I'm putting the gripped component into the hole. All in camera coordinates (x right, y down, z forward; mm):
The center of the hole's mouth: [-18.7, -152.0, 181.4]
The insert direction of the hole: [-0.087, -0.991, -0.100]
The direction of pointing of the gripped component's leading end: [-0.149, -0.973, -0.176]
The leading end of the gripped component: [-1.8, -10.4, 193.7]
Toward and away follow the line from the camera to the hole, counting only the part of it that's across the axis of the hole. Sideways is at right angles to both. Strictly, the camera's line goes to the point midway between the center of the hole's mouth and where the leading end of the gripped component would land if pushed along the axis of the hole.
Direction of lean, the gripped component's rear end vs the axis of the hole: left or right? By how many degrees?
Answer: right, 4 degrees

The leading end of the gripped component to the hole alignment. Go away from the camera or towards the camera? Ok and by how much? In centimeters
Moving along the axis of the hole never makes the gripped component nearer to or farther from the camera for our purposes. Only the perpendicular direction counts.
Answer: away, 0.2 cm

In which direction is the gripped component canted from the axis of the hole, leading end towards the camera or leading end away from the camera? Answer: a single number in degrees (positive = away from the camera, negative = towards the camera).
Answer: -4

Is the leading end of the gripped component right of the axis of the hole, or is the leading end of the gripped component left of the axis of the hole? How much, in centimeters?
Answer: right, 0.4 cm
